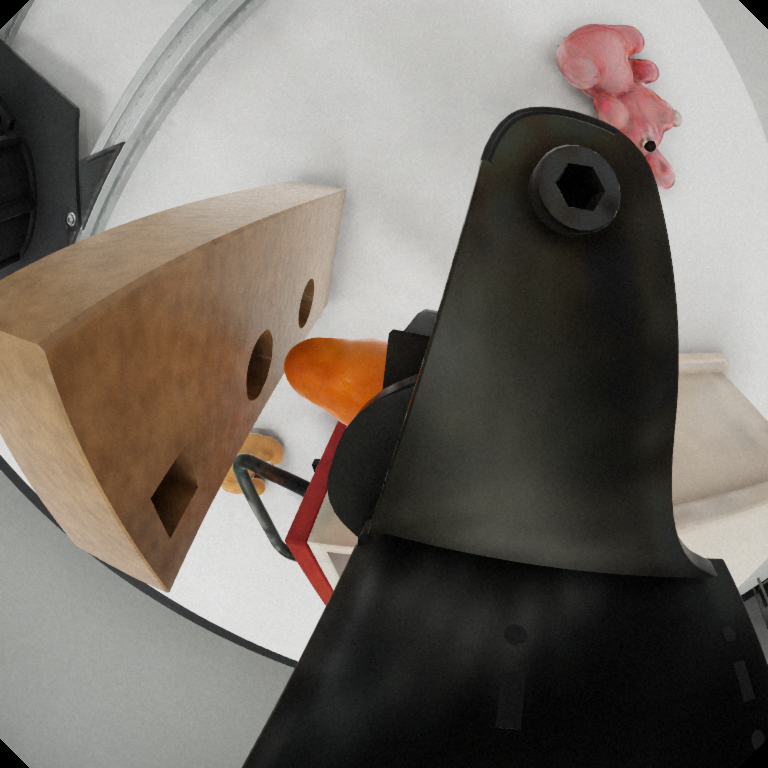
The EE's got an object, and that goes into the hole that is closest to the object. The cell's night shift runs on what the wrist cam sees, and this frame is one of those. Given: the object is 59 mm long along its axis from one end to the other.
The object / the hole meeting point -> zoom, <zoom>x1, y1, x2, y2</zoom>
<zoom>180, 250, 410, 480</zoom>
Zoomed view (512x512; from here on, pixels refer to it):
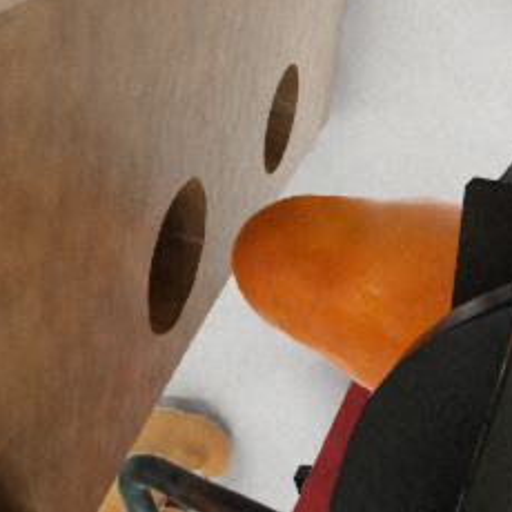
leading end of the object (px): [237, 243]
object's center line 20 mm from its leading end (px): [392, 294]
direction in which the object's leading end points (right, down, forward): [-0.94, -0.31, 0.12]
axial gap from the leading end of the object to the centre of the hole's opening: 6.4 mm
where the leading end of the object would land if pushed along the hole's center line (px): [188, 232]
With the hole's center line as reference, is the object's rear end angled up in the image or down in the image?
down
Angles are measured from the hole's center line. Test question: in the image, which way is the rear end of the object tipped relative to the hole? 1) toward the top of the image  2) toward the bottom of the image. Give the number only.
2
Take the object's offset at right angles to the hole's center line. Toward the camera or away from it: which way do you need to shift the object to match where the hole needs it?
Toward
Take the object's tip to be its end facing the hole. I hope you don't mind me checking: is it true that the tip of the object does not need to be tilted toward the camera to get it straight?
No
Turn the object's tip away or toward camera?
toward
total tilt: 10°
